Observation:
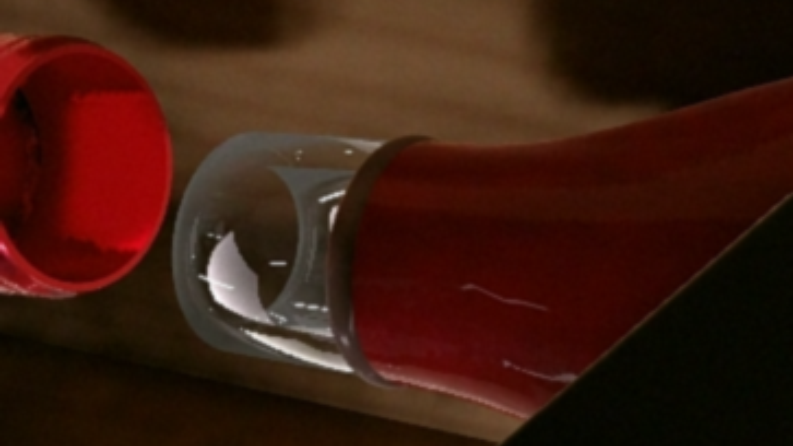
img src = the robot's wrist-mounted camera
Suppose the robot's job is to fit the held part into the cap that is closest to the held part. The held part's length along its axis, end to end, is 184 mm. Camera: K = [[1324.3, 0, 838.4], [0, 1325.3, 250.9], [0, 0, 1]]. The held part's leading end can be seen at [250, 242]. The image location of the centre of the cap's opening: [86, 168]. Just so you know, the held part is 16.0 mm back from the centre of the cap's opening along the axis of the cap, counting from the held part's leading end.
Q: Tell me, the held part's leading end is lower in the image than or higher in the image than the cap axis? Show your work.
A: Leading end at [250, 242], cap at [86, 168]
Gap along the axis ≈ 16.0 mm
Pushed straight in, it lands at [123, 232]
Its miss has a component of 60.9 px down in the image
Scale that way ≈ 9.07 px/mm
Offset = 60.9 / 9.07 = 6.7 mm
Final answer: lower
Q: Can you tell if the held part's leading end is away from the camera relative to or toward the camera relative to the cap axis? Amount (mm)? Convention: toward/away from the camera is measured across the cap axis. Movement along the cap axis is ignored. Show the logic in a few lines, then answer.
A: Leading end at [250, 242], cap at [86, 168]
Gap along the axis ≈ 16.0 mm
Pushed straight in, it lands at [123, 232]
Its miss has a component of 41.9 px away from the camera
Scale that way ≈ 6.7 px/mm
Offset = 41.9 / 6.7 = 6.3 mm
Final answer: away, 6.3 mm
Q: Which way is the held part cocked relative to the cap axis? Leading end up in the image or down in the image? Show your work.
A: Leading end at [250, 242]
30 mm back along its center line: [499, 273]
If it were straight, that would be at [503, 261]
The difference has a component of 11.8 px down in the image
At about 9.47 px/mm, that's 11.8 / 9.47 = 1.2 mm
Its back end leans asin(1.2 / 30) = 2° that way, so its leading end points up in the image
Final answer: up
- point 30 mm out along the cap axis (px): [337, 185]
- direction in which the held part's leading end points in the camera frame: [-0.97, -0.11, 0.21]
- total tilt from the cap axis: 3 deg
